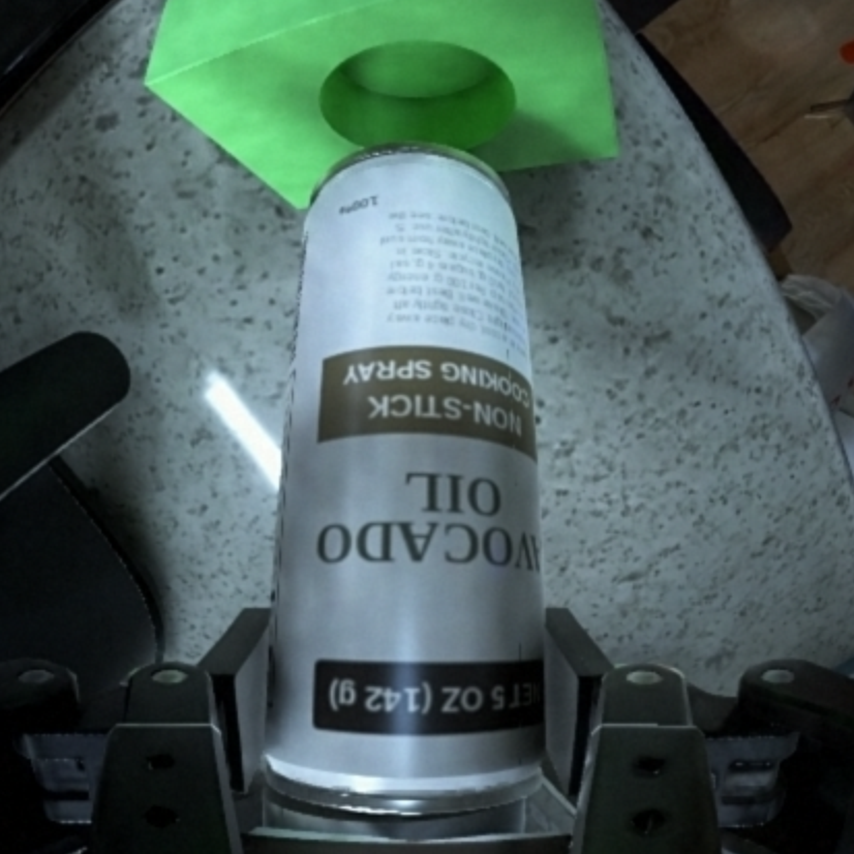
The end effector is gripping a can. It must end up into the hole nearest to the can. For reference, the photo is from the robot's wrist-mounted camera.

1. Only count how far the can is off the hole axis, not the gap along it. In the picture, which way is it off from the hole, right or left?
left
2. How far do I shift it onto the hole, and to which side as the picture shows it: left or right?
2.3 mm to the right
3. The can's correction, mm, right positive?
2.3 mm
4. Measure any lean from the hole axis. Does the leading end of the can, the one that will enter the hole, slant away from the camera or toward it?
away
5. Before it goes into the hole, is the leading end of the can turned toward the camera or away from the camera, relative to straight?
away
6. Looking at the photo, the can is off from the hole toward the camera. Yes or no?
No
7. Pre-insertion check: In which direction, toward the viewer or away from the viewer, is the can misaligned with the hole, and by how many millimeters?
Away from the viewer, 2.5 mm
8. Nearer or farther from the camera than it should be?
farther
